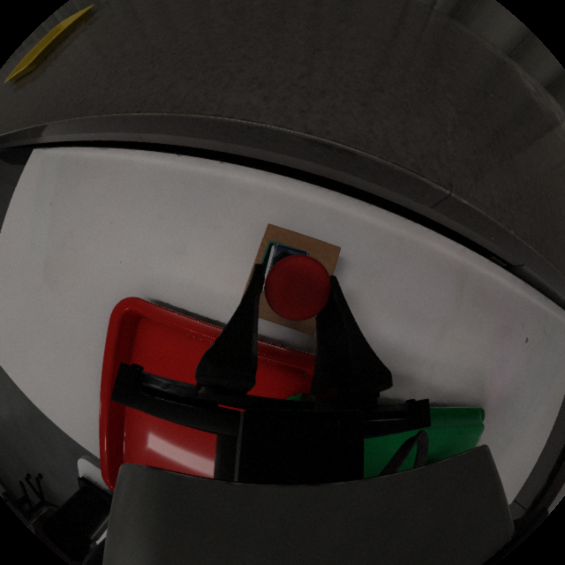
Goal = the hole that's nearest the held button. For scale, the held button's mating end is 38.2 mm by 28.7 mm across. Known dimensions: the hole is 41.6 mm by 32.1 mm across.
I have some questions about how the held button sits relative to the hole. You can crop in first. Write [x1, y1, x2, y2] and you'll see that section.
[220, 190, 360, 330]
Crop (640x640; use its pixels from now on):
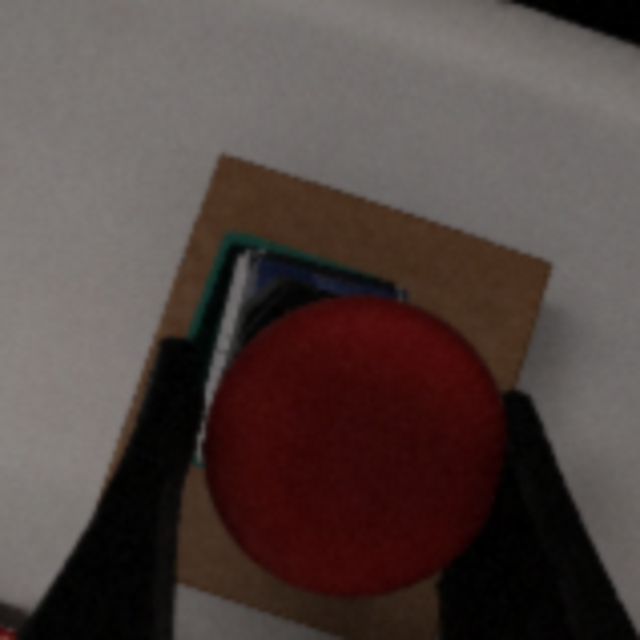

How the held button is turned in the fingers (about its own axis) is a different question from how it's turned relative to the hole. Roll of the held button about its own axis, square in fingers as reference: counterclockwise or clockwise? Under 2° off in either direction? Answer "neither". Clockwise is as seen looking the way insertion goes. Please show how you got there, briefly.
Across its leading end, its midline runs from (269, 447) to (313, 273)
Square in the fingers, that would run from (273, 448) to (309, 272)
So it's rolled about 3° clockwise
Answer: clockwise

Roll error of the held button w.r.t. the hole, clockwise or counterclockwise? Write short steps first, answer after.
Across its leading end, its midline runs from (269, 447) to (313, 273)
Matched to the hole, that would run from (261, 445) to (321, 275)
So it's rolled about 5° counterclockwise
Answer: counterclockwise

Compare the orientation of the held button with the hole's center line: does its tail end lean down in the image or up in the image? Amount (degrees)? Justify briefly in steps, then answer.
Leading end at (291, 361)
50 mm back along its center line: (335, 418)
If it were straight, that would be at (292, 312)
The difference has a component of 104.2 px down in the image
At about 7.2 px/mm, that's 104.2 / 7.2 = 14.5 mm
Its tail end leans asin(14.5 / 50) = 17° that way, so its leading end points up in the image
Answer: 17° down

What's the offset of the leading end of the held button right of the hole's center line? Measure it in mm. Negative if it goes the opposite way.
3.6

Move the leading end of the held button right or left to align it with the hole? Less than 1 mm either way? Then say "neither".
left

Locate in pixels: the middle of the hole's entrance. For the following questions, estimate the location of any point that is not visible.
(272, 365)

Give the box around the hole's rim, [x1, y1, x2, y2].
[157, 238, 385, 495]

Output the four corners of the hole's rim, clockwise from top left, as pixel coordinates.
(228, 238), (385, 290), (317, 495), (157, 441)

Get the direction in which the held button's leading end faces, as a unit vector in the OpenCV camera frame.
[-0.12, -0.21, 0.97]

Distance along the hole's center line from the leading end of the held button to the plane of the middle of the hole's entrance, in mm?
Hard to tell from nearly end-on: roughly 0 to 20 mm. A look from the side would help.

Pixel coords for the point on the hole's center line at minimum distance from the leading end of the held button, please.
(271, 358)
